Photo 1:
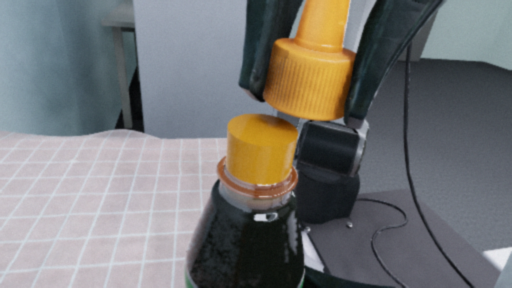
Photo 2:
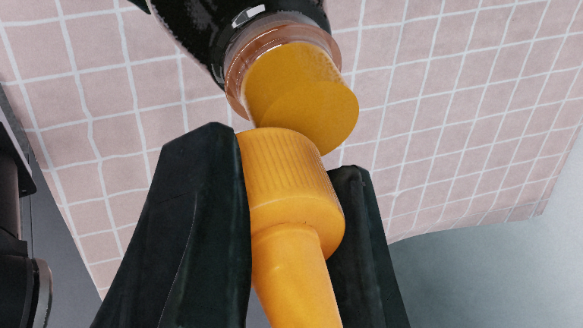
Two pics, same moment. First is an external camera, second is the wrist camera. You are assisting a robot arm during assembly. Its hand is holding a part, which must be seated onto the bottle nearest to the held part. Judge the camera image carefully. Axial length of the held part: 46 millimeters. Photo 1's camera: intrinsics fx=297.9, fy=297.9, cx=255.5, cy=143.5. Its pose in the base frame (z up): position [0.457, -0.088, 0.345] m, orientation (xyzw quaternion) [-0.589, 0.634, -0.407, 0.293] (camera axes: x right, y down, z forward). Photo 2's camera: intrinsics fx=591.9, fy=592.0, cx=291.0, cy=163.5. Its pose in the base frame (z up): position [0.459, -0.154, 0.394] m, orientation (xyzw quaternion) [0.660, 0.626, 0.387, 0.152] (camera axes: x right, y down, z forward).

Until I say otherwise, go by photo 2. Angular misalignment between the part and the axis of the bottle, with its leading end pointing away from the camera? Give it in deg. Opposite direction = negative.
+0.8
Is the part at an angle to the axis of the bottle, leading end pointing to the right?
Yes
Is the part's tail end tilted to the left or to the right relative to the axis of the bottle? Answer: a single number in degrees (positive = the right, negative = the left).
-1.6
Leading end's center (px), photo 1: x=304, y=102
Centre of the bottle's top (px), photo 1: x=263, y=128
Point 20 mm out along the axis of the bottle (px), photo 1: x=270, y=73
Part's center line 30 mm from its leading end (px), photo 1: x=325, y=15
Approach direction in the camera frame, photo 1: [-0.11, 0.86, 0.50]
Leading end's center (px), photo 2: x=254, y=178
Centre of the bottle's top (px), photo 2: x=309, y=124
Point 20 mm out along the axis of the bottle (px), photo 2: x=341, y=184
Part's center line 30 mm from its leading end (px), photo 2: x=293, y=288
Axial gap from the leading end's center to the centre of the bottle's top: 8 mm
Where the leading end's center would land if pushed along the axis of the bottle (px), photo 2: x=245, y=154
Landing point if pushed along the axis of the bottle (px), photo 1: x=300, y=122
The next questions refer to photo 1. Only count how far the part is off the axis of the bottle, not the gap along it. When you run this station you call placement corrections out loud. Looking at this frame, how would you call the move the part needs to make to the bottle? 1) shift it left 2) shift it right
1
